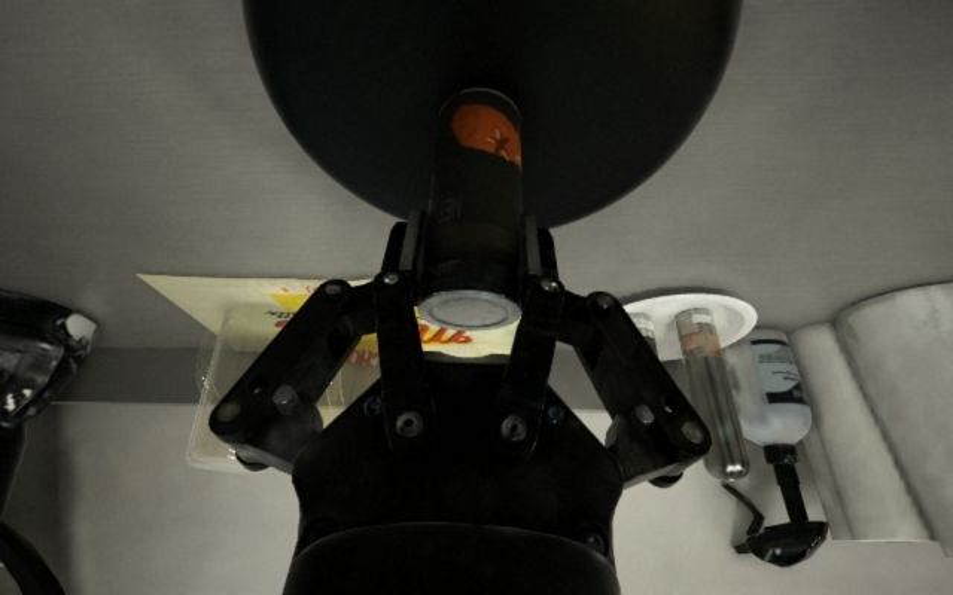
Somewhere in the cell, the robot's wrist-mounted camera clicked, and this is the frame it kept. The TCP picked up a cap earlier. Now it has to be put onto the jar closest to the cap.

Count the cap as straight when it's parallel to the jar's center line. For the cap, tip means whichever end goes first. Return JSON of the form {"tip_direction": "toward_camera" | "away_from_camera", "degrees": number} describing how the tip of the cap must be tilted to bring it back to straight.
{"tip_direction": "away_from_camera", "degrees": 6}
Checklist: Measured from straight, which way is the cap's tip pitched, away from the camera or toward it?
The tip is pitched 6° toward the camera.
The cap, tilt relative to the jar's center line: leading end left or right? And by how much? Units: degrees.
0°
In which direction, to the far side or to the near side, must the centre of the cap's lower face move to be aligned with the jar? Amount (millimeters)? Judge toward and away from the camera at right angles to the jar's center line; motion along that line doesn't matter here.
2 mm to the near side
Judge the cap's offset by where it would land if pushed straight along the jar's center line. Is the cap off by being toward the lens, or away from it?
Away from the lens, 2 mm.
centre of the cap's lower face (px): [470, 283]
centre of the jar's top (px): [472, 272]
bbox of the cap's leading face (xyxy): [419, 259, 520, 303]
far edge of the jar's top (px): [471, 297]
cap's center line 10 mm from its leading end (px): [469, 307]
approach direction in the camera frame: [0.03, -0.87, 0.49]
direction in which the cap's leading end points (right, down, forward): [0.02, -0.92, 0.40]
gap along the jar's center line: 4 mm
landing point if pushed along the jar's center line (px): [470, 275]
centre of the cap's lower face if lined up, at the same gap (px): [472, 281]
